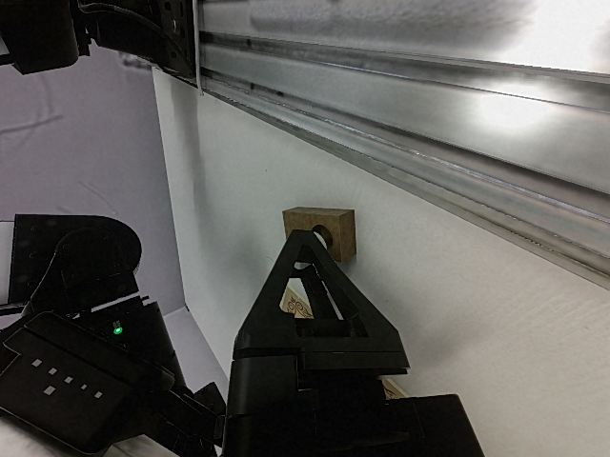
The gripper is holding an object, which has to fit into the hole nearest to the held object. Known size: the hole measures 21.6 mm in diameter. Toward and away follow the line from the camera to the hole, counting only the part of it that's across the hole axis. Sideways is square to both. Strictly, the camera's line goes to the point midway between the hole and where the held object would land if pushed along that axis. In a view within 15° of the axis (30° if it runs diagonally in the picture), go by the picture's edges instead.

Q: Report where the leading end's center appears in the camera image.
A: (317, 244)
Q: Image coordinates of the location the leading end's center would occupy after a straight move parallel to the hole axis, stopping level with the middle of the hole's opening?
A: (326, 239)
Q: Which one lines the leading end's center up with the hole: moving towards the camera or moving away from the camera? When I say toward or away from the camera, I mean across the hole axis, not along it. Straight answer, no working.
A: away
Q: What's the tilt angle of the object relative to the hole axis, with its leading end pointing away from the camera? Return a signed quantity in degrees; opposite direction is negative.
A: -7
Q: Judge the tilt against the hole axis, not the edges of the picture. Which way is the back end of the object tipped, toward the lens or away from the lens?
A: Away from the lens
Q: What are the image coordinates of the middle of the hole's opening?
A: (321, 238)
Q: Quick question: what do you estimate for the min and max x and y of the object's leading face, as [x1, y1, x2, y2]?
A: [307, 231, 327, 257]
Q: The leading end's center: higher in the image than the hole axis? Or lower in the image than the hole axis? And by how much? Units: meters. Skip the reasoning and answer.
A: 0.0030 m lower
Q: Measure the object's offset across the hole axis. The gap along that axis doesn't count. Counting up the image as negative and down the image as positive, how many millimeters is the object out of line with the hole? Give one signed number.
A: +3.0 mm
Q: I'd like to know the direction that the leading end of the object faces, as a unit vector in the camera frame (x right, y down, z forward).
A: [0.75, -0.34, 0.57]
